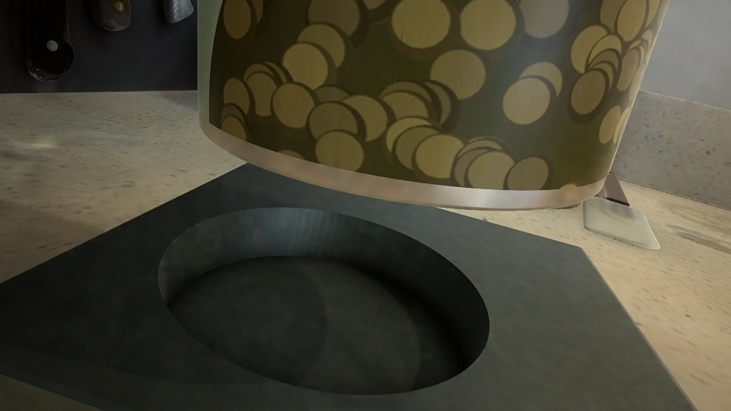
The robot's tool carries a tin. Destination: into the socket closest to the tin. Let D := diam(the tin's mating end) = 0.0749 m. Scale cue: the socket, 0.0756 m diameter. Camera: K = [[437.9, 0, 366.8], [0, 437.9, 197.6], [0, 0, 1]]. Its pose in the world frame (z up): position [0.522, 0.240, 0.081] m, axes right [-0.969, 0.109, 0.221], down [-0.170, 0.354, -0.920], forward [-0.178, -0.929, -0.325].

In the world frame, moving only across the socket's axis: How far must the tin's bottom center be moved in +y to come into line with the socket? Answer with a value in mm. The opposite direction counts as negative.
-7.2
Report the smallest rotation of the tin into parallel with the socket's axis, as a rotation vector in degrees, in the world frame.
[1, -5, 0]
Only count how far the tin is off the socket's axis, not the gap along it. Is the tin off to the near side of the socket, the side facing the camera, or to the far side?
near
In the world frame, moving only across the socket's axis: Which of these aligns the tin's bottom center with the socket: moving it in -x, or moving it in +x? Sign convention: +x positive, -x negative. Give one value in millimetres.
5.9
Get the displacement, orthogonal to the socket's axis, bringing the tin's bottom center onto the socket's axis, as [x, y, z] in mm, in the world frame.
[5.9, -7.2, 0.0]
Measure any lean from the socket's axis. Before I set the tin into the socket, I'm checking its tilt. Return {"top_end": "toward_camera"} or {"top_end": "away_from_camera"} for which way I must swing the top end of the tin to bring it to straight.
{"top_end": "away_from_camera"}
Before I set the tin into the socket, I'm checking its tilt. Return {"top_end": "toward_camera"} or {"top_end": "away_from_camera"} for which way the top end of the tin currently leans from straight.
{"top_end": "toward_camera"}
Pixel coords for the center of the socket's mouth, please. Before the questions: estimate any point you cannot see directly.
(333, 272)
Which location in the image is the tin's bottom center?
(399, 135)
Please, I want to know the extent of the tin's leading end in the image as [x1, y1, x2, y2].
[199, 97, 602, 212]
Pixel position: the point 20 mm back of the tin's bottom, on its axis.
(416, 28)
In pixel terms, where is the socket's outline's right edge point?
(486, 308)
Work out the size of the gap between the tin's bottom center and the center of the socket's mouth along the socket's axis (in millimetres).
36.6 mm
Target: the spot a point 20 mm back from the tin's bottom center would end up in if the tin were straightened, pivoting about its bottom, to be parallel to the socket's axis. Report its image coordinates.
(425, 30)
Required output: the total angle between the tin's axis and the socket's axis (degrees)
5°
